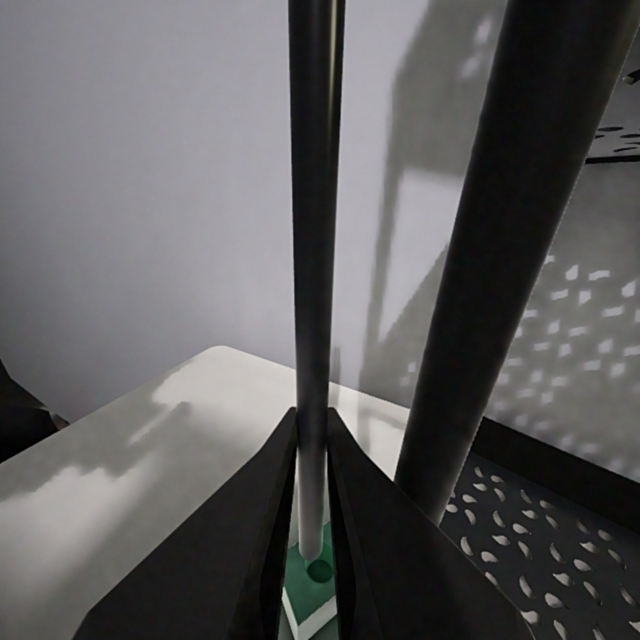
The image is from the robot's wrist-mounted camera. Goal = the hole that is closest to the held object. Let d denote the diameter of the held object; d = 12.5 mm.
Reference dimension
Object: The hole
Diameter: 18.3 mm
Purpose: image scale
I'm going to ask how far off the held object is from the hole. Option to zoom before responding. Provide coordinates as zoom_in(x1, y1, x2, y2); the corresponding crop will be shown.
zoom_in(230, 470, 370, 610)
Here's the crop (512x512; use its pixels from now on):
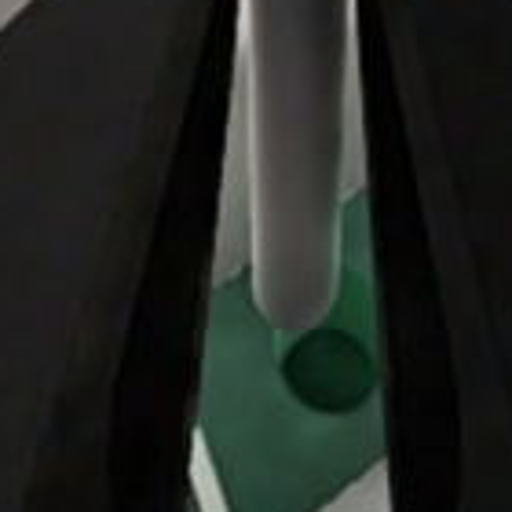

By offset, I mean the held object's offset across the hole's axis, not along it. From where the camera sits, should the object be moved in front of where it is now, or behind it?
behind

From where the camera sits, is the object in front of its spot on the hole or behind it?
in front

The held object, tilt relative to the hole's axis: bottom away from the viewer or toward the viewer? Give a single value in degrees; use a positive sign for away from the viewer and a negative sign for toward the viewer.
-1

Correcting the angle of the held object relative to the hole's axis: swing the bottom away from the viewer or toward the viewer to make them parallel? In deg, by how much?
1° away

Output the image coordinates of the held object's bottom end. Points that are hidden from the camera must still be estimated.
[295, 281]

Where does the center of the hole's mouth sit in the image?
[331, 335]

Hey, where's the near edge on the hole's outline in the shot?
[329, 415]

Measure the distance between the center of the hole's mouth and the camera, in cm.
20.2 cm

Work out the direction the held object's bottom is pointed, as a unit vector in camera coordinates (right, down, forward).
[-0.02, 0.92, 0.39]

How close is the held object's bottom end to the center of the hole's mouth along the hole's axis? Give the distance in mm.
20 mm

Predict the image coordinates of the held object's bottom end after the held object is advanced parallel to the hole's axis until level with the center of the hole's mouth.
[293, 348]

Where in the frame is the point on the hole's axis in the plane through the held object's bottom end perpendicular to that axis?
[335, 268]
